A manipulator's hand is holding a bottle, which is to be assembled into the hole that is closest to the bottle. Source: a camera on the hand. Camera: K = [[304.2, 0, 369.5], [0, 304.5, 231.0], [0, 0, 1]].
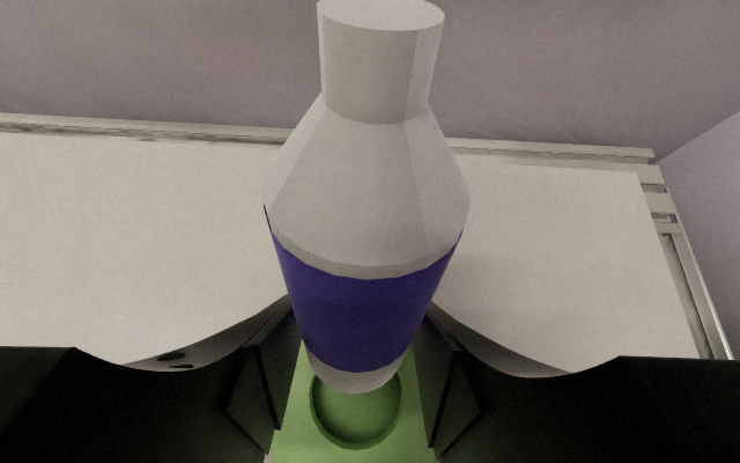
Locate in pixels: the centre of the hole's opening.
(357, 393)
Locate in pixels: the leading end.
(355, 339)
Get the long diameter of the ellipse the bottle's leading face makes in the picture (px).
99
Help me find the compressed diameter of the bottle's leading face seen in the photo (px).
98
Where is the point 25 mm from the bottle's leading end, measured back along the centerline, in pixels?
(357, 318)
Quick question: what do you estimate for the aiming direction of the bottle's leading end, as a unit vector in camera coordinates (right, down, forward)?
[-0.06, 0.64, 0.77]
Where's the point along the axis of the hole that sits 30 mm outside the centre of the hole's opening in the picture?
(357, 401)
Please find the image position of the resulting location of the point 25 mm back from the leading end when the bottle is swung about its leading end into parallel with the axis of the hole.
(356, 337)
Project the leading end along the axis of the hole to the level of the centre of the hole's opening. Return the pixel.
(355, 341)
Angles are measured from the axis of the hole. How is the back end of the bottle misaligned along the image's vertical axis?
Tilted up
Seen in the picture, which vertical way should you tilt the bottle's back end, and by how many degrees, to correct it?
Down, 19°
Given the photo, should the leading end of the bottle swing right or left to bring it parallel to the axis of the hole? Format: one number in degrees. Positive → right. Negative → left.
1
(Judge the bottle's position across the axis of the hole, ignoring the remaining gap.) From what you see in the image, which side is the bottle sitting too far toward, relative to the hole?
The left
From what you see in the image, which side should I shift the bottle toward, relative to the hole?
The right
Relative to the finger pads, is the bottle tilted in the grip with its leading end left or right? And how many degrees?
1° left
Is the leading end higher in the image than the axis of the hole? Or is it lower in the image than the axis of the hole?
higher
